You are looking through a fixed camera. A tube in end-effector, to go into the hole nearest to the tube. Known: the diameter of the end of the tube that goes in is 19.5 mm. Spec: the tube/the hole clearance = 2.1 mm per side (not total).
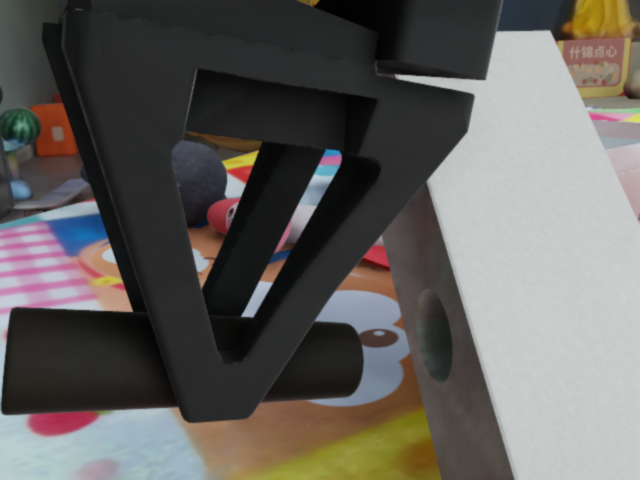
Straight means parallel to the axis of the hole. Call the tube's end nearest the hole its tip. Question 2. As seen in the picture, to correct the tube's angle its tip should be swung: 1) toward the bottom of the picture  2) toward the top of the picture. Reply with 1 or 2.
2
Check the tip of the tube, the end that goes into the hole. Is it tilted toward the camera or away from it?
Away from it
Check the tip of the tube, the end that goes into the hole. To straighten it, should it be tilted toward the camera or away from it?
Toward the camera
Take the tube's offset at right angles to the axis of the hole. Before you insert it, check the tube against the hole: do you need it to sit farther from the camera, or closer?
Farther
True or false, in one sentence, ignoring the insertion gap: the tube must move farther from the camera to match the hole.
True, it must move farther from the camera.
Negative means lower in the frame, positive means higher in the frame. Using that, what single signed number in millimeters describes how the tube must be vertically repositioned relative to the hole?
+3 mm
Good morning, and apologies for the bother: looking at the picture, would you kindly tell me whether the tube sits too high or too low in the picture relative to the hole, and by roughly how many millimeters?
Too low, by 3 mm
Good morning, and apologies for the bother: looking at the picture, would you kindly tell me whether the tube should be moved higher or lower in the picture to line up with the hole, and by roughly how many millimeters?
Higher, by 3 mm
